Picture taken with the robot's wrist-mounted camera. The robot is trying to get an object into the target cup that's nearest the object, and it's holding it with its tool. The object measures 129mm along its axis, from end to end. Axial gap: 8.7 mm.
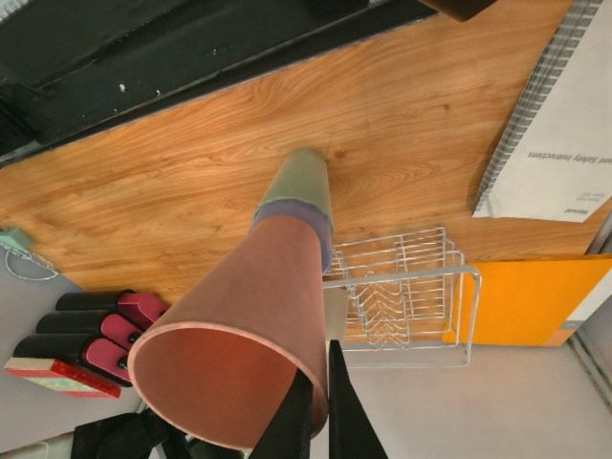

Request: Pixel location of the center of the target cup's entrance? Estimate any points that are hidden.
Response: (286, 256)

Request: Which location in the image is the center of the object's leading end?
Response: (285, 246)

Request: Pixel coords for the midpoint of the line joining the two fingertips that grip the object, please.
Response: (321, 360)

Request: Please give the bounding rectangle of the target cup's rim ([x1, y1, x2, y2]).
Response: [244, 225, 329, 281]

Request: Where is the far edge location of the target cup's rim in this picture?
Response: (281, 280)

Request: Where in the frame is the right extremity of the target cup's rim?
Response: (328, 265)

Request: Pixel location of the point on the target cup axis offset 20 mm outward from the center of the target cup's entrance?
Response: (283, 273)

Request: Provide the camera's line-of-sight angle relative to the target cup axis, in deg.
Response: 51°

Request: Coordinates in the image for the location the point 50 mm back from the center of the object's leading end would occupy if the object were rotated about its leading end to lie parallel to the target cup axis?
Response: (274, 296)

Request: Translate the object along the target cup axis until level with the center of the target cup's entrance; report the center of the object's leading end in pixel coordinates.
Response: (287, 238)

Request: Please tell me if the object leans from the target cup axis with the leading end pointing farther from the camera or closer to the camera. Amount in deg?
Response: Farther, 16°

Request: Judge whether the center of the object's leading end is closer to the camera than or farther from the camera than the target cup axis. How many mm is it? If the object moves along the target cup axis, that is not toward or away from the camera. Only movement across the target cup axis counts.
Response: Closer, 25.0 mm

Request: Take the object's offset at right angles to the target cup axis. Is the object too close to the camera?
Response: Yes.
